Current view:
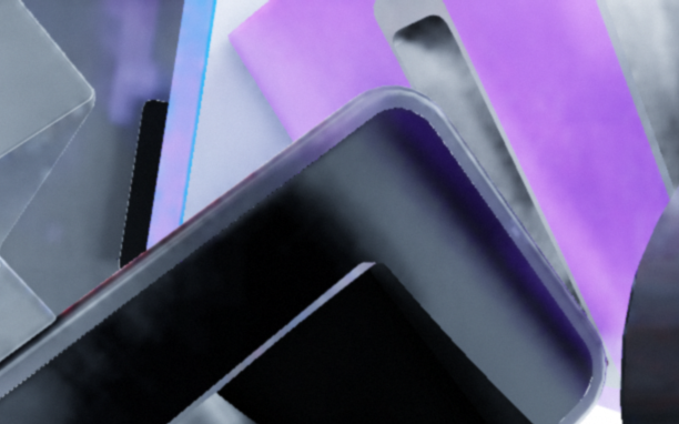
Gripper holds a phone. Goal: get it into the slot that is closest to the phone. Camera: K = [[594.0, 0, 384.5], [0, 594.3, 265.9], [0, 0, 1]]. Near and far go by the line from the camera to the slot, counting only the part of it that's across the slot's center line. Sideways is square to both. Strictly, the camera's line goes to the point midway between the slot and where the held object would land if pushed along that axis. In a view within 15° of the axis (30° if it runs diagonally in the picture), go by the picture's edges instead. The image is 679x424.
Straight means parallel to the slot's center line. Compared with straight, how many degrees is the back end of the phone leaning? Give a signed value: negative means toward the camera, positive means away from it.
+7°
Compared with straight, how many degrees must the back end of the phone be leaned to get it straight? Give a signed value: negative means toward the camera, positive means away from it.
-7°
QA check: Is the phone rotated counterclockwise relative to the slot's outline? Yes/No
Yes
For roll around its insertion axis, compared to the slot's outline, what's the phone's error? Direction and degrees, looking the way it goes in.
Counterclockwise 12°
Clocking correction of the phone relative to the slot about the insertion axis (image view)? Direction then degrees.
CW 12 deg
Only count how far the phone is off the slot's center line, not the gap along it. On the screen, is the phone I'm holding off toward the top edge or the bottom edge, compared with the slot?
bottom
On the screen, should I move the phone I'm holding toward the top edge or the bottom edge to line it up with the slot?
top
